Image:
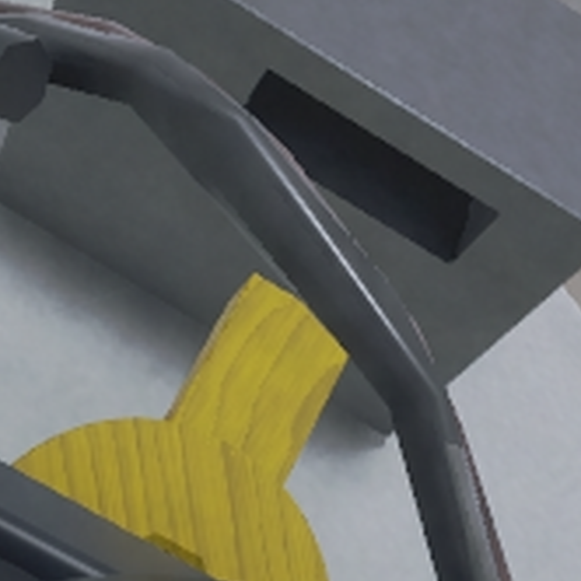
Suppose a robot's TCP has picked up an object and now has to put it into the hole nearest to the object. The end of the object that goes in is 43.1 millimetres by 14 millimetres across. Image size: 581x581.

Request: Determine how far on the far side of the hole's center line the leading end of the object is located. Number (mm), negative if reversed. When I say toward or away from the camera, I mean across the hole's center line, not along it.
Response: 2.3
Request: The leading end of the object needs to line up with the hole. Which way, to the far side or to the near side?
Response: near side
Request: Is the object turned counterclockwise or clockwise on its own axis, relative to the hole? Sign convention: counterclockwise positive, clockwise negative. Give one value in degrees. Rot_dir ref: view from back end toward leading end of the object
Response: 0
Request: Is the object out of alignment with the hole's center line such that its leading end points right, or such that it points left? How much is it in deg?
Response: right, 3 degrees
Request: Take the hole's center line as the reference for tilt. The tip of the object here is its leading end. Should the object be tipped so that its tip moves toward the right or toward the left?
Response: Its tip should move toward the left.
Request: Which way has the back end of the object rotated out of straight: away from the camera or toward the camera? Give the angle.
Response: Away from the camera, 16°
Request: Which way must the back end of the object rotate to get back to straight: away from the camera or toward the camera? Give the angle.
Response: Toward the camera, 16°
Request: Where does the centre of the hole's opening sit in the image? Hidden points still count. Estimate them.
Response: x=362, y=170
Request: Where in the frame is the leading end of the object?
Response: x=292, y=318
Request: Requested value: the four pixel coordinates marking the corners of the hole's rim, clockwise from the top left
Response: x=266, y=67, x=501, y=213, x=450, y=265, x=229, y=129
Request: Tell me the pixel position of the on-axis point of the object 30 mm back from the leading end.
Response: x=201, y=489
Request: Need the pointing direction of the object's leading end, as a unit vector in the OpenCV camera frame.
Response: [0.45, -0.82, 0.36]
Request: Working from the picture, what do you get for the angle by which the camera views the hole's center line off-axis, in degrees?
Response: 42 degrees
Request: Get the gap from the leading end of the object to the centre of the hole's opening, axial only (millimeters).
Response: 33.5 mm
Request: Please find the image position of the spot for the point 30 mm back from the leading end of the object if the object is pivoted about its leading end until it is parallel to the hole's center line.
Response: x=221, y=472
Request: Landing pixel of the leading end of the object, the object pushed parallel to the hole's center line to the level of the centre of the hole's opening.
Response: x=355, y=178
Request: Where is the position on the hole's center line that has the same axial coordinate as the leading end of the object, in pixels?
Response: x=299, y=310
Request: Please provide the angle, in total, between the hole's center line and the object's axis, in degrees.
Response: 16 degrees
